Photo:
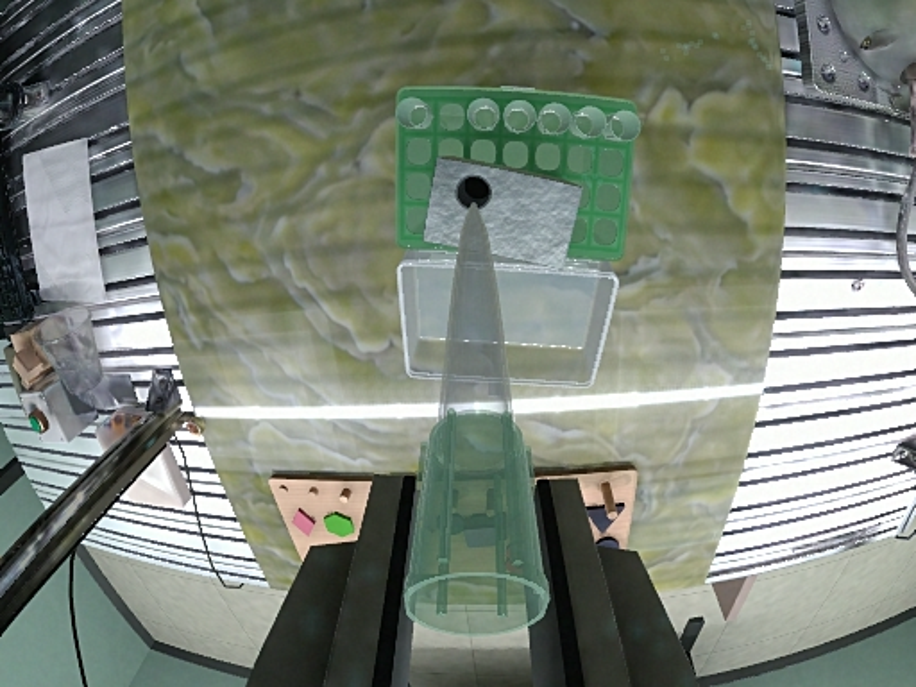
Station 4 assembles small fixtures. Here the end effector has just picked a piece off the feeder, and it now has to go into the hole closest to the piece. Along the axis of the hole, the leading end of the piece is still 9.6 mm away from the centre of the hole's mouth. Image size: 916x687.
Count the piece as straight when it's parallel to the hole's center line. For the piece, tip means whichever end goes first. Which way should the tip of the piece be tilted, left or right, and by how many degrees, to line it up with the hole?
Right, 3 degrees

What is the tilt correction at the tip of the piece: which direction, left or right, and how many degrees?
Right, 3°

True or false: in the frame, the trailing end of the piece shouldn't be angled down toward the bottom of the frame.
True

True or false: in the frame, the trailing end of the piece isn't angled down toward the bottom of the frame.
False

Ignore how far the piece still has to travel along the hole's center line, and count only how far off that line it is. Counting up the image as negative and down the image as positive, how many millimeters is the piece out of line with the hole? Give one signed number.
+3.9 mm
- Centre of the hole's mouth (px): (473, 192)
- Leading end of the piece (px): (473, 205)
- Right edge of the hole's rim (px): (489, 193)
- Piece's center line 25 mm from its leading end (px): (473, 224)
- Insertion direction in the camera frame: [0.09, -0.39, 0.92]
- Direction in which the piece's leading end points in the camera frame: [0.03, -0.52, 0.85]
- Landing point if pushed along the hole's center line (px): (474, 202)
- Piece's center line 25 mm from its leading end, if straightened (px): (469, 213)
